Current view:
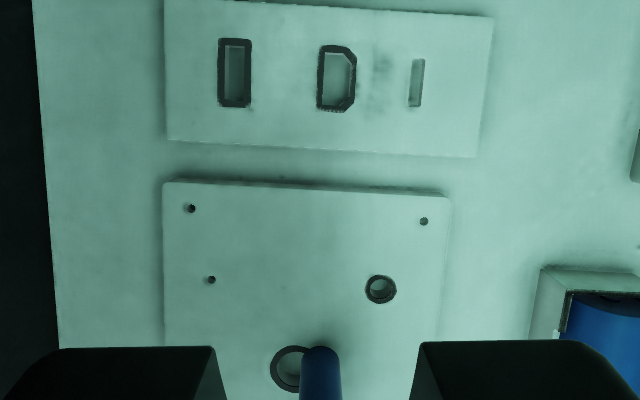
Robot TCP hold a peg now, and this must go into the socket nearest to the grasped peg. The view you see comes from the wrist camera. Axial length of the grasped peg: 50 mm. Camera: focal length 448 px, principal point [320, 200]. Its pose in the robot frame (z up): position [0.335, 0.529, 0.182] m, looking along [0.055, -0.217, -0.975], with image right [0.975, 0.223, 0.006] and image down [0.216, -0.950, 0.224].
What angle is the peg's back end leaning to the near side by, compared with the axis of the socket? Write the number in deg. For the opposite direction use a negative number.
+1
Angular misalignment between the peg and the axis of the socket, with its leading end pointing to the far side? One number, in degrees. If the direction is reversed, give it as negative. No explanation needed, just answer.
+1
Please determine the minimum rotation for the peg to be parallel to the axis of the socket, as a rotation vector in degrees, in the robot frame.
[1, 0, 0]
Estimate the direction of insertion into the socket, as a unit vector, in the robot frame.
[0.00, 0.00, -1.00]
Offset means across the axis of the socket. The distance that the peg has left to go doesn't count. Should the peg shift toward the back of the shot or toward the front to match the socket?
Toward the back
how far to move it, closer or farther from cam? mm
farther, 4.6 mm
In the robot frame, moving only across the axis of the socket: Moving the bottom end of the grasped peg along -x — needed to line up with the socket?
yes
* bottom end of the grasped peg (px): [320, 362]
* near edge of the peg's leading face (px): [320, 345]
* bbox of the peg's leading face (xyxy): [301, 345, 339, 380]
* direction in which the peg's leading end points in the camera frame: [-0.01, -0.20, 0.98]
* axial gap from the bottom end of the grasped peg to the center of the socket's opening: 0.17 cm
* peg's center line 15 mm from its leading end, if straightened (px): [320, 385]
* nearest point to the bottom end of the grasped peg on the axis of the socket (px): [296, 372]
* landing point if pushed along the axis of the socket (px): [320, 360]
